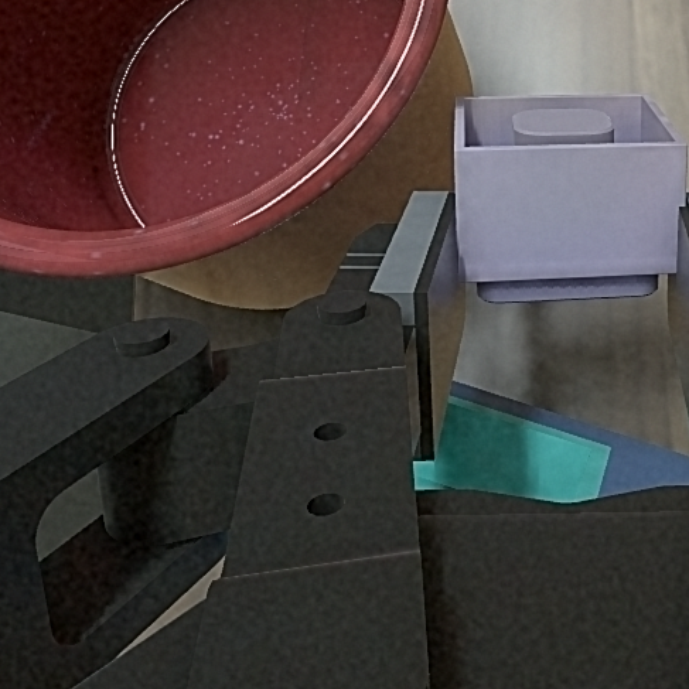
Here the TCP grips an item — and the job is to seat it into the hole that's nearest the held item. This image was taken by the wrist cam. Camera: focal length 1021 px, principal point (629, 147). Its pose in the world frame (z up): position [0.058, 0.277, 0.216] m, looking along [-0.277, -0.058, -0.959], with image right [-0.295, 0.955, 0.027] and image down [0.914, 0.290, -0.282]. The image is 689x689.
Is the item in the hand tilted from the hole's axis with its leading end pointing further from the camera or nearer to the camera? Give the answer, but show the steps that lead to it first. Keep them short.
If it were straight, the item would be seen about 76° from end-on
It's seen about 68° from end-on
Its tail end leans 76 - 68 = 8° nearer to the camera, so its leading end points further from the camera
Final answer: Further
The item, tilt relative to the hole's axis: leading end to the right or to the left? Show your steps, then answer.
Leading end at (562, 266)
20 mm back along its center line: (562, 142)
If it were straight, that would be at (598, 144)
The difference has a component of 34.5 px to the left
At about 6.55 px/mm, that's 34.5 / 6.55 = 5.3 mm
Its tail end leans asin(5.3 / 20) = 15° that way, so its leading end points to the right
Final answer: Right
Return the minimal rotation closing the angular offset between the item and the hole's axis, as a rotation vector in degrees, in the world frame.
[-6, -10, -13]
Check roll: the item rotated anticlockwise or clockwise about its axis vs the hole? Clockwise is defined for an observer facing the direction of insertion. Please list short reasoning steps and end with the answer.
Across its leading end, its midline runs from (476, 269) to (646, 262)
Matched to the hole, that would run from (479, 260) to (647, 271)
So it's rolled about 16° anticlockwise
Final answer: Anticlockwise
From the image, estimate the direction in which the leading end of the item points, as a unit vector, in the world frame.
[0.81, 0.25, -0.53]
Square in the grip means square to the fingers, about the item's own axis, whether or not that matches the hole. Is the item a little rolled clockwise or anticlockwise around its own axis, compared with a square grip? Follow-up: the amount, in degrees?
Anticlockwise, 6°
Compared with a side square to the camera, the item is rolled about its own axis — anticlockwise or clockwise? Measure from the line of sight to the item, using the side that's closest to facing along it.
Anticlockwise
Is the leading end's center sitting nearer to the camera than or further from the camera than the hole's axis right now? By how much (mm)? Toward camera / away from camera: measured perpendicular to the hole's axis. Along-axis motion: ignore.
Further, 6.0 mm
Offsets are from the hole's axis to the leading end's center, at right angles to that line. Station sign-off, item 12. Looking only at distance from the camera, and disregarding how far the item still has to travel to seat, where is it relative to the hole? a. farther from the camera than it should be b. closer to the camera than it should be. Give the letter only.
a
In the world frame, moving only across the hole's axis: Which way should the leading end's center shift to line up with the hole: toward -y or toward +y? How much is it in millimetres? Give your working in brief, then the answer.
Move to the right ≈ -4.4 mm, along [-0.04, 0.99, -0.10]
Move further from the camera ≈ -6.0 mm, along [-0.38, -0.10, -0.92]
y: -4.4 × 0.99 + -6.0 × -0.1 = -3.8 mm
Final answer: -y, 3.8 mm
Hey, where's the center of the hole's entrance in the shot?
(477, 456)
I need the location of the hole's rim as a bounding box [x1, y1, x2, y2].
[338, 389, 591, 540]
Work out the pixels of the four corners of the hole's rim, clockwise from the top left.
(409, 389), (591, 448), (562, 540), (338, 466)
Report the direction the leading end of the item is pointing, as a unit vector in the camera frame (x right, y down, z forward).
[-0.02, 0.96, 0.27]
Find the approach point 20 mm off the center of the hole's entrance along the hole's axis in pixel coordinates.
(512, 335)
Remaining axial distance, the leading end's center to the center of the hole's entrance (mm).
31.1 mm
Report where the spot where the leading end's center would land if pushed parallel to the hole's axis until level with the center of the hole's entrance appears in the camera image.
(509, 448)
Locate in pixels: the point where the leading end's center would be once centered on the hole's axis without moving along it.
(532, 267)
